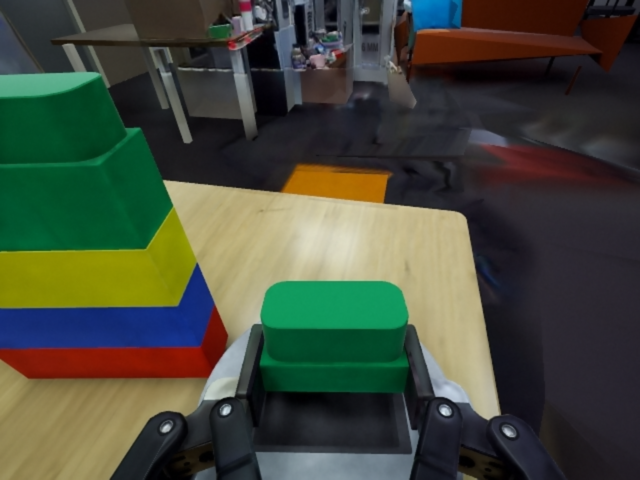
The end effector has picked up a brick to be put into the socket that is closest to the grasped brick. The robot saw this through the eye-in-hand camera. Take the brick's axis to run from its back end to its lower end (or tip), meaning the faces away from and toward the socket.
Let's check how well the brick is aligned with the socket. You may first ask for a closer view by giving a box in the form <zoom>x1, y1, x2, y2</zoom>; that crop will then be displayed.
<zoom>220, 220, 480, 480</zoom>
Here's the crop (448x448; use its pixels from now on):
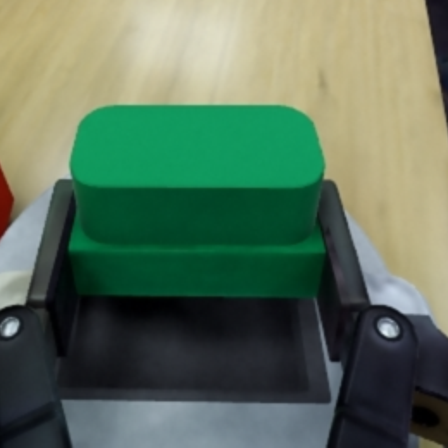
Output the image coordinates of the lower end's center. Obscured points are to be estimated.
(196, 244)
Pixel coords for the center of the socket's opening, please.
(182, 319)
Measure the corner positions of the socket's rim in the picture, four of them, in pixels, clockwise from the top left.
(76, 260), (291, 261), (310, 391), (55, 387)
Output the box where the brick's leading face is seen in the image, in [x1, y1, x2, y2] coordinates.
[75, 199, 319, 298]
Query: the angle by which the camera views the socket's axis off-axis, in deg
21°
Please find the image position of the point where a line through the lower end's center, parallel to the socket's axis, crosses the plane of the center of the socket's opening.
(196, 269)
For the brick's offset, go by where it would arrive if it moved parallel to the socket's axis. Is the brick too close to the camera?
No.
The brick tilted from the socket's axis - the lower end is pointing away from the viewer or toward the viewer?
Toward
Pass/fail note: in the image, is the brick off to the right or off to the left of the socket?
Off to the right
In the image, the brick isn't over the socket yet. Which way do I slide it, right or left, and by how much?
Left, 4.5 mm
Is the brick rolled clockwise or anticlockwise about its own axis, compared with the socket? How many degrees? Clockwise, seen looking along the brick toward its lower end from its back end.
0°
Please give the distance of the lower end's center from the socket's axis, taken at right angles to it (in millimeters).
14.9 mm
